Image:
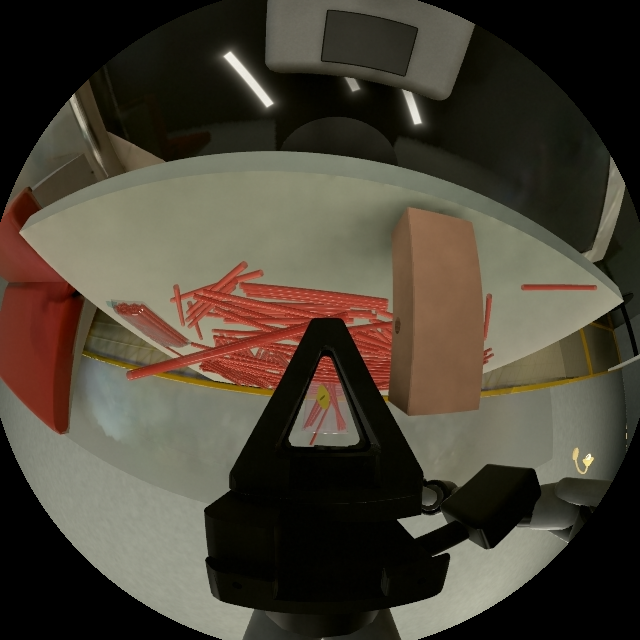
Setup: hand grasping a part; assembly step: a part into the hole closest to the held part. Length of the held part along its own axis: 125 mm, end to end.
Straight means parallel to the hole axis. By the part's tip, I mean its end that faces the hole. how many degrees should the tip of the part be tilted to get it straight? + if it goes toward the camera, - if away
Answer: +8.6°
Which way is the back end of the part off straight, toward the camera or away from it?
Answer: Toward the camera, by 8.6°.
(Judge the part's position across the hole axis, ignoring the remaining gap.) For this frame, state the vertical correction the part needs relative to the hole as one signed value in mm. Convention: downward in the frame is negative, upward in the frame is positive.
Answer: -2.7 mm
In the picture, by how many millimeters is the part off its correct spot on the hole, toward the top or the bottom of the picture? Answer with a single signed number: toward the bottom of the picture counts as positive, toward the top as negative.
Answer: -2.7 mm
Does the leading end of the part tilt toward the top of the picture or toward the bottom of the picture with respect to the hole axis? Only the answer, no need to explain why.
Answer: up
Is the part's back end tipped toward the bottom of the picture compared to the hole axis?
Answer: yes
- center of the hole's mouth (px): (397, 325)
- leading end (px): (347, 316)
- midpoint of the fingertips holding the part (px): (326, 321)
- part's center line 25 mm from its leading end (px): (297, 330)
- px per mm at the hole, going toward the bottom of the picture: 2.0
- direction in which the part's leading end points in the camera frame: [0.96, -0.26, 0.13]
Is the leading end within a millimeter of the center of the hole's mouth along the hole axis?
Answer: no
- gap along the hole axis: 25.5 mm
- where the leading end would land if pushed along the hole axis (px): (396, 319)
